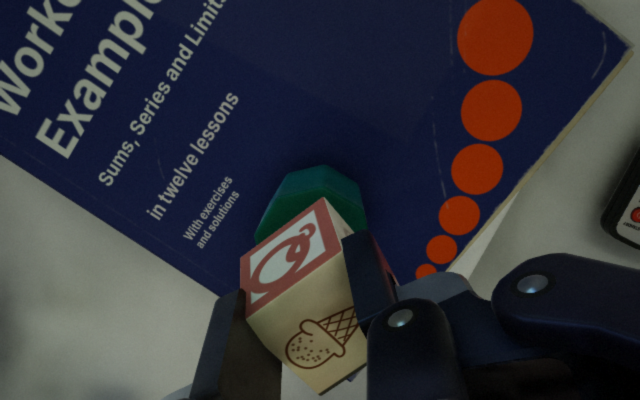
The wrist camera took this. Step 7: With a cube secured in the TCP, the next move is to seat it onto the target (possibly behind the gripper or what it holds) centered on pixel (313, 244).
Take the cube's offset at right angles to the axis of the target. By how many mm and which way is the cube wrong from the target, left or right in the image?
1.0 mm right
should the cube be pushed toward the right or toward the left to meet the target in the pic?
toward the left
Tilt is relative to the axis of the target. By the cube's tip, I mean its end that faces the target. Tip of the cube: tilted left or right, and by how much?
Left by 10°
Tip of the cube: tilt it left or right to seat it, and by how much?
Right by 10°
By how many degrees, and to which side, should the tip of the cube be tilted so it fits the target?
10° to the right
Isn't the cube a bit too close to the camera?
Yes
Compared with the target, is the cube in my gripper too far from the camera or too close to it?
It's too close to the camera.
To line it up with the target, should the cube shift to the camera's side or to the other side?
the other side
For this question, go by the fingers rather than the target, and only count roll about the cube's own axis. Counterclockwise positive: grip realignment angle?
-11°
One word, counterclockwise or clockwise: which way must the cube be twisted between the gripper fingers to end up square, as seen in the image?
clockwise
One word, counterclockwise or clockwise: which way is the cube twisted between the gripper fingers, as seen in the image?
counterclockwise
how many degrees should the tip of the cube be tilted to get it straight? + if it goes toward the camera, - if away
-10°
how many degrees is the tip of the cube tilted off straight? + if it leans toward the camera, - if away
+10°
